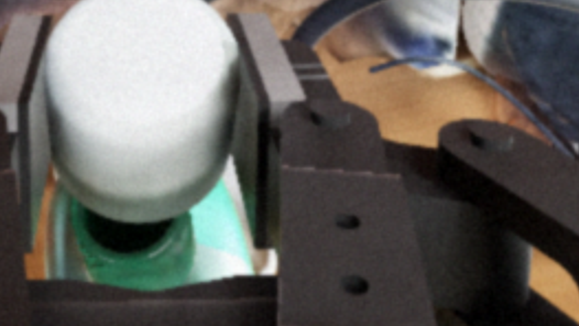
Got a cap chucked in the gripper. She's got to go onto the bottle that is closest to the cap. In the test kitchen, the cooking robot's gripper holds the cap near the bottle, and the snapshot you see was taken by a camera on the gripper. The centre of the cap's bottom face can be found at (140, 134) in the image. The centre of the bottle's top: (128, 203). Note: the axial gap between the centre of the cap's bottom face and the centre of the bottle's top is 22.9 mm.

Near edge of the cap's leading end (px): (161, 220)
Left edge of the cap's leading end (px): (50, 152)
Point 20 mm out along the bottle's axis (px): (116, 154)
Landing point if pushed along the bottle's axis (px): (152, 192)
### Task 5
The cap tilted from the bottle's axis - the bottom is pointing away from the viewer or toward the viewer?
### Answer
Toward
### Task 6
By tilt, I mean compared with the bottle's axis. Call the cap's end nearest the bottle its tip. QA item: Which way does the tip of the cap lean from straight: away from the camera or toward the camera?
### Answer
The tip leans 2° toward the camera.
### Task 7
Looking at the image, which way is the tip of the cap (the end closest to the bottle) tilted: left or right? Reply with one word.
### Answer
left
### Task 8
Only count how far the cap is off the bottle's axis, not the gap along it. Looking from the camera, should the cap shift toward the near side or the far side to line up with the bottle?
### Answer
Near side
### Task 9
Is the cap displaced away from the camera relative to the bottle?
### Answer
Yes
